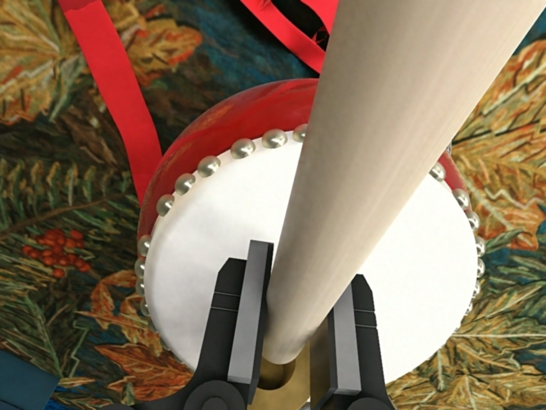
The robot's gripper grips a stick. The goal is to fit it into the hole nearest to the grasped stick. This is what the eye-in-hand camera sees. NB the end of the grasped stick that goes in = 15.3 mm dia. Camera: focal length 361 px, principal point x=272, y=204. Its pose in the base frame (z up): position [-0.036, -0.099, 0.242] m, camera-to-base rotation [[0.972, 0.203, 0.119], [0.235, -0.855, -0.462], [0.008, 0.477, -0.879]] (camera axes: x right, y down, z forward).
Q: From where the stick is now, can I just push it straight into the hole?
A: No. Tilt the stick's tail end 6° right and 2° toward the top of the picture, pivoting on its leading end. Shift the stick 2.0 mm left and 3.9 mm toward the bottom of the picture. Then slide it straight in.
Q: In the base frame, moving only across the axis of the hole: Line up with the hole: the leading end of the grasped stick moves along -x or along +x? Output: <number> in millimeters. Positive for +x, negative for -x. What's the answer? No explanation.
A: -1.6
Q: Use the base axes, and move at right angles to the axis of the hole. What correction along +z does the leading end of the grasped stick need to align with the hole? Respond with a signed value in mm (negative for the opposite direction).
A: 3.7
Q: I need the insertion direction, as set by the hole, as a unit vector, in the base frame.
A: [0.00, -0.92, -0.39]
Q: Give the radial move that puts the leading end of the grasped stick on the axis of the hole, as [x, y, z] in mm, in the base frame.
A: [-1.6, -1.6, 3.7]
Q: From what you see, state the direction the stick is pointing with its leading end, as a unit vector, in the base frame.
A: [0.10, -0.90, -0.43]
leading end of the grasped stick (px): x=278, y=340
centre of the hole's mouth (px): x=268, y=358
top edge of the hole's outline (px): x=268, y=330
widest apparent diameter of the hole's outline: 60 px
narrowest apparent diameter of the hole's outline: 55 px
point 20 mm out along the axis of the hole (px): x=282, y=339
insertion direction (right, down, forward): [-0.22, 0.60, 0.77]
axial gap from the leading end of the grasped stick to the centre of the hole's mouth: 7.0 mm
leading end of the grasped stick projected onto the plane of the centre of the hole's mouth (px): x=273, y=347
